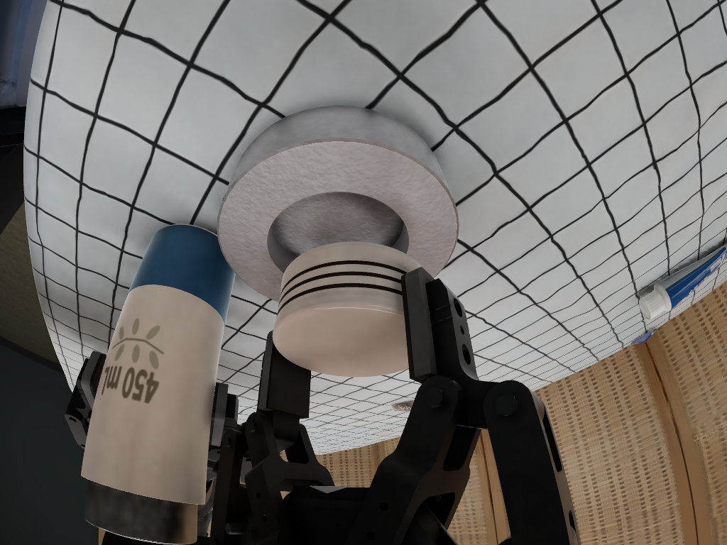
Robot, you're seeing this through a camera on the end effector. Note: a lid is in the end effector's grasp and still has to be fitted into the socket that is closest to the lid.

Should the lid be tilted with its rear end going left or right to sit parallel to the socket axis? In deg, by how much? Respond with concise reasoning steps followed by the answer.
Leading end at x=355, y=292
20 mm back along its center line: x=354, y=334
If it were straight, that would be at x=357, y=334
The difference has a component of 3.2 px left
At about 2.54 px/mm, that's 3.2 / 2.54 = 1.3 mm
Its rear end leans asin(1.3 / 20) = 4° that way, so its leading end points right
Answer: 4° right

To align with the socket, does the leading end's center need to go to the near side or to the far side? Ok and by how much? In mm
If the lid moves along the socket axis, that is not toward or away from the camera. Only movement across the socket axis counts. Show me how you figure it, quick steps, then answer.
Leading end at x=355, y=292, socket at x=338, y=248
Gap along the axis ≈ 25.2 mm
Pushed straight in, it lands at x=353, y=249
Its miss has a component of 1.1 px to the far side
Scale that way ≈ 1.43 px/mm
Offset = 1.1 / 1.43 = 0.8 mm
Answer: 0.8 mm to the near side

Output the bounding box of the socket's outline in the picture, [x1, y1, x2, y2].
[267, 192, 408, 290]

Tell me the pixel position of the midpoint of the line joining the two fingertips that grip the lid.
x=348, y=315

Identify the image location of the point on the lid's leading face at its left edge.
x=282, y=291

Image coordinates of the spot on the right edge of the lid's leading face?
x=428, y=293

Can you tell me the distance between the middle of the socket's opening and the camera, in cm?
15.7 cm

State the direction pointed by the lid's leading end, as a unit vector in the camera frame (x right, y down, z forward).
[0.00, -0.78, 0.62]
